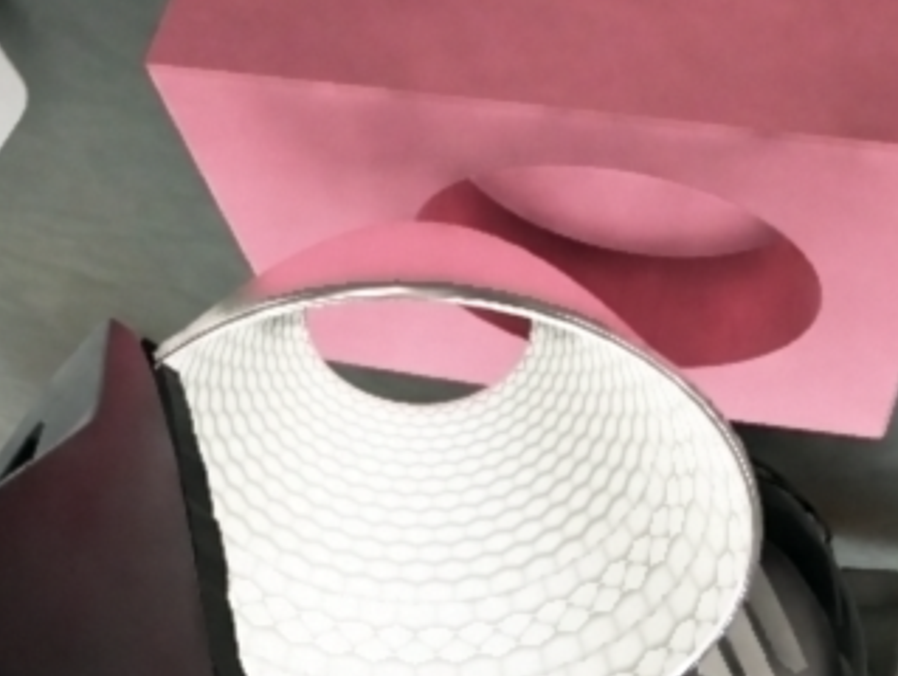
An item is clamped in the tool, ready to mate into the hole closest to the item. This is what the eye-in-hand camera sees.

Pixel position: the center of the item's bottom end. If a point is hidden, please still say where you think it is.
[419, 320]

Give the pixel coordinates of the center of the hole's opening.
[614, 278]

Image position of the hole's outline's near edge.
[649, 176]

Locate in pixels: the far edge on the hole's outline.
[585, 358]

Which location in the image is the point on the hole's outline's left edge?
[410, 233]

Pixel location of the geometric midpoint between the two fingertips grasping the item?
[400, 556]

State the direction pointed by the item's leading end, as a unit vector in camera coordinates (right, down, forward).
[0.04, -0.51, 0.86]

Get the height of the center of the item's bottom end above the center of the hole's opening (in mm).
12

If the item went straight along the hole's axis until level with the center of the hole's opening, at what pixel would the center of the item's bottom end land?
[441, 234]

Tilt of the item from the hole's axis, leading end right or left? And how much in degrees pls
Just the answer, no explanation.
10° left

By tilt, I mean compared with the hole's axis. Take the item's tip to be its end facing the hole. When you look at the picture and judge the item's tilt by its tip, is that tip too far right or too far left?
The tip is too far left.

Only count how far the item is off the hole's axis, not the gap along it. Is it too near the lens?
Yes

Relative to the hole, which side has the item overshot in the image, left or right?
Left

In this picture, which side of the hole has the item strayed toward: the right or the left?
It has strayed toward the left.

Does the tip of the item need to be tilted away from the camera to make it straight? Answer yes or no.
no

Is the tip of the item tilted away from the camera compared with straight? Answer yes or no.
yes

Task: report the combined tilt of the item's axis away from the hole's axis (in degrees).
30
